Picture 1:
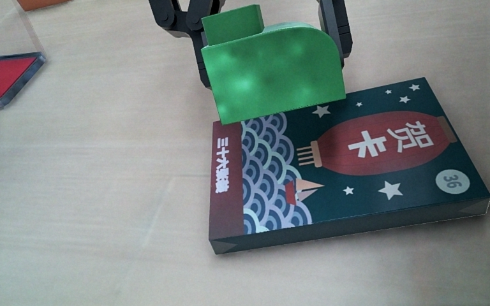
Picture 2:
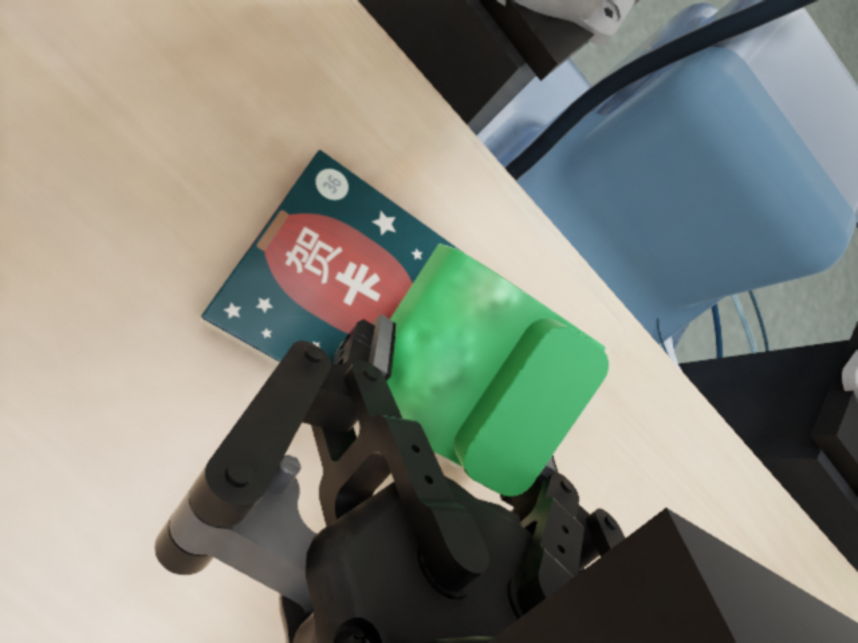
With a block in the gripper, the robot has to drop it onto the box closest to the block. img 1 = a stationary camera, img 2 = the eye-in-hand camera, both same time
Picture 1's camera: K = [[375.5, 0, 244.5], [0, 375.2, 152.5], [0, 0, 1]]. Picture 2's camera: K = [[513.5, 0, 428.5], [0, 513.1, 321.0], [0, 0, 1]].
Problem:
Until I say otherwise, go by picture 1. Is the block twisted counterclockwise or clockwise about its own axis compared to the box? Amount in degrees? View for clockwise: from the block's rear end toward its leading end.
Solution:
Counterclockwise, 1°

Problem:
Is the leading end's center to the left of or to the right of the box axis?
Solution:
Left

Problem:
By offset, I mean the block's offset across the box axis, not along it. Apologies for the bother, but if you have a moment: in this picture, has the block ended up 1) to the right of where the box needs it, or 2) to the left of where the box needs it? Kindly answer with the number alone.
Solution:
2

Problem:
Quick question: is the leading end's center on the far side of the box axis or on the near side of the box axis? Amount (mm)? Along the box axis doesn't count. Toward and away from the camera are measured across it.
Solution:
Far side, 14 mm

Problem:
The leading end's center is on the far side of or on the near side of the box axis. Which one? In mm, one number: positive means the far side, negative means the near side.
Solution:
+14

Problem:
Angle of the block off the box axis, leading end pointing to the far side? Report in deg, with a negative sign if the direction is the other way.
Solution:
-27

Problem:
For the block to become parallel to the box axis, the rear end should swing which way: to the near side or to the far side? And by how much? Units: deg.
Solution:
Near side, 27°
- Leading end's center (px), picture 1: (281, 98)
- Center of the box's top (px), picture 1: (325, 151)
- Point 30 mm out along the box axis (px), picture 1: (320, 116)
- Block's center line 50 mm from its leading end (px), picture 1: (261, 6)
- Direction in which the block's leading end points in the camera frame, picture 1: [0.24, 0.91, 0.34]
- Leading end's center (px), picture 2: (459, 348)
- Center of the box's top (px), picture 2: (402, 314)
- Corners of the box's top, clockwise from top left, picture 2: (318, 146), (551, 312), (485, 479), (198, 317)
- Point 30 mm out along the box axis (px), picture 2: (429, 299)
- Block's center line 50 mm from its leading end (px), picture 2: (498, 390)
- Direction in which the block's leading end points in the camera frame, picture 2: [-0.19, -0.21, 0.96]
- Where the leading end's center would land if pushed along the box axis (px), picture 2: (423, 360)
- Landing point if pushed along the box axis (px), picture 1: (291, 140)
